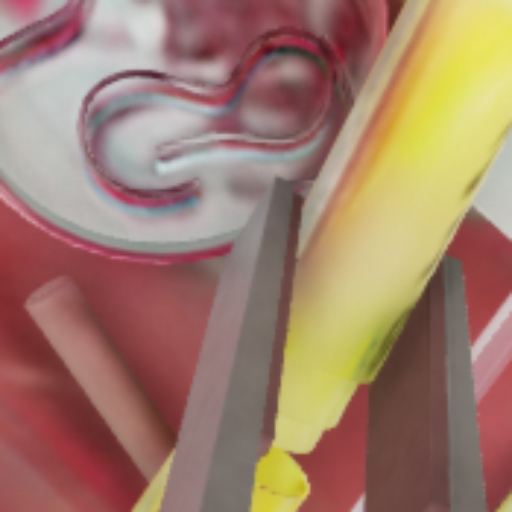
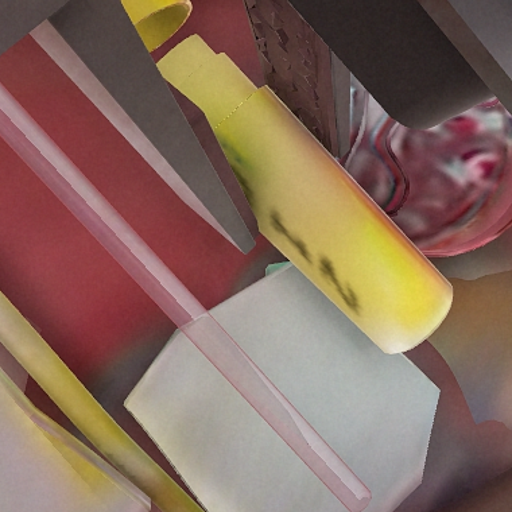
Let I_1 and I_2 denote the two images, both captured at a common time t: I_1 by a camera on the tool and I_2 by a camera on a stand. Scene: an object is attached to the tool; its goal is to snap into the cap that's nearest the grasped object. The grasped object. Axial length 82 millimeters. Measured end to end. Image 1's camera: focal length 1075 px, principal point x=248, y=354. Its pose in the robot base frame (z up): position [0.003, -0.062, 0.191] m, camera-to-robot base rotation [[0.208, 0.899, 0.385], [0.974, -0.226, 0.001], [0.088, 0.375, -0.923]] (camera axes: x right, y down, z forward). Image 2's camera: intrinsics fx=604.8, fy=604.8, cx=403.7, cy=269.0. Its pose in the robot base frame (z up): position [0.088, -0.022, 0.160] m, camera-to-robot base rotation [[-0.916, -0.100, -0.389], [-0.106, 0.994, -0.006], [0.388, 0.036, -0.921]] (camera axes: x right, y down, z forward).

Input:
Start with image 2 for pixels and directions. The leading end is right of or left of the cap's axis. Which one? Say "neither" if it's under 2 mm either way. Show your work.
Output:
Leading end at x=168, y=62, cap at x=144, y=37
Gap along the axis ≈ 6.5 mm
Pushed straight in, it lands at x=146, y=35
Its miss has a component of 3.1 px right
Scale that way ≈ 4.83 px/mm
Offset = 3.1 / 4.83 = 0.6 mm
Answer: neither

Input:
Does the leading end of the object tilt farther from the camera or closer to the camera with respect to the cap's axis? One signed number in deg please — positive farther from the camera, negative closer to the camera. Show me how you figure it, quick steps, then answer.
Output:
If it were straight, the object would be seen about 78° from end-on
It's seen about 81° from end-on
Its rear end leans 81 - 78 = 3° farther from the camera, so its leading end points closer to the camera
Answer: -3
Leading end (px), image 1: x=270, y=425
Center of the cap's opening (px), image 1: x=252, y=454
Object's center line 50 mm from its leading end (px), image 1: x=404, y=169
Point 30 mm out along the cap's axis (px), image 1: x=348, y=321
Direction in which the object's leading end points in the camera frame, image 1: [-0.43, 0.86, 0.29]
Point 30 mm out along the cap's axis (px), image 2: x=238, y=155
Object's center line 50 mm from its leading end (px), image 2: x=331, y=230
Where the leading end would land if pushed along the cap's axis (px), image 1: x=250, y=453
